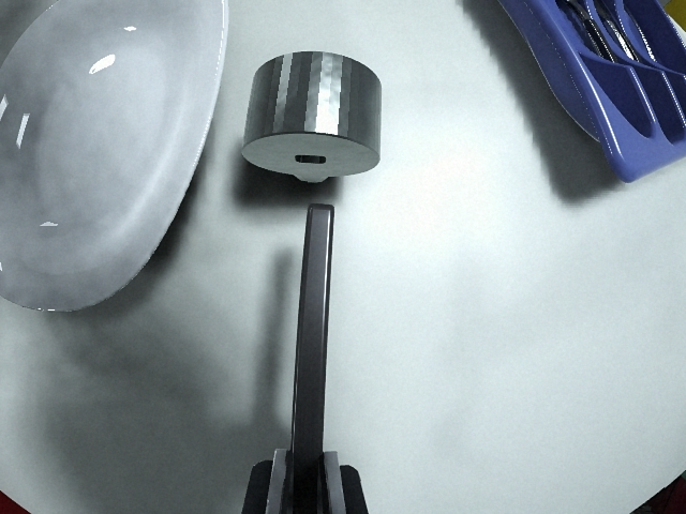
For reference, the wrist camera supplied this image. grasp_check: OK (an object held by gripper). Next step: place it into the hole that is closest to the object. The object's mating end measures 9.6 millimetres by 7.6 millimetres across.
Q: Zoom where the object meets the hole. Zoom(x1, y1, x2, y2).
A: zoom(220, 90, 430, 300)
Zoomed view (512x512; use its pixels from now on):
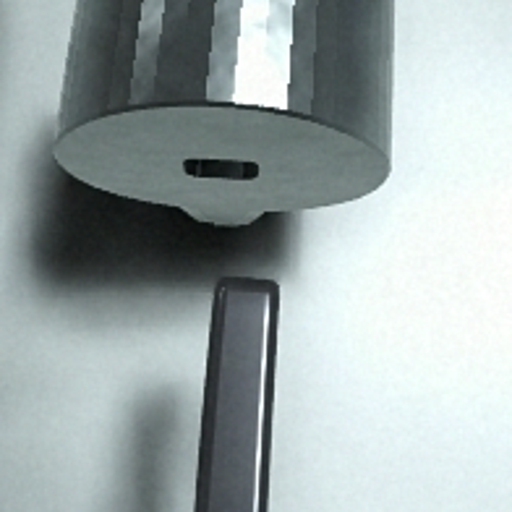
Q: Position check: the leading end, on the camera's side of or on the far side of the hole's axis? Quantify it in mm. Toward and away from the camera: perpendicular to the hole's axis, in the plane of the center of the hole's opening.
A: 8 mm to the camera's side
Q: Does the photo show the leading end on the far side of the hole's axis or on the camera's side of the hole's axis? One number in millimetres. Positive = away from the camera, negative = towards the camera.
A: -8
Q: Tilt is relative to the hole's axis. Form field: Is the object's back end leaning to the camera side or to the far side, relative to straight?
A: The back end leans 6° to the camera side.
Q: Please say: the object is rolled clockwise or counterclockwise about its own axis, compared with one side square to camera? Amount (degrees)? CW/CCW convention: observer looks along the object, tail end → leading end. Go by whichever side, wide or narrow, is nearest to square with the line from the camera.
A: 1 degree counterclockwise
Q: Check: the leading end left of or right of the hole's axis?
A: Right
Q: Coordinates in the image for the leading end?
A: [248, 278]
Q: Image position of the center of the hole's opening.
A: [221, 169]
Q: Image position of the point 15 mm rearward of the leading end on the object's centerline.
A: [239, 386]
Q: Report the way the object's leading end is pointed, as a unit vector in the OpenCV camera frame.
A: [0.06, -0.99, 0.11]
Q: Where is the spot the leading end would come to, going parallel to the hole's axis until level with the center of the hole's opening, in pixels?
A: [256, 154]
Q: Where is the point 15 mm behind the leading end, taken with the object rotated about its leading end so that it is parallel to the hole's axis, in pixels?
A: [241, 387]
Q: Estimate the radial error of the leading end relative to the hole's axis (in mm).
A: 10
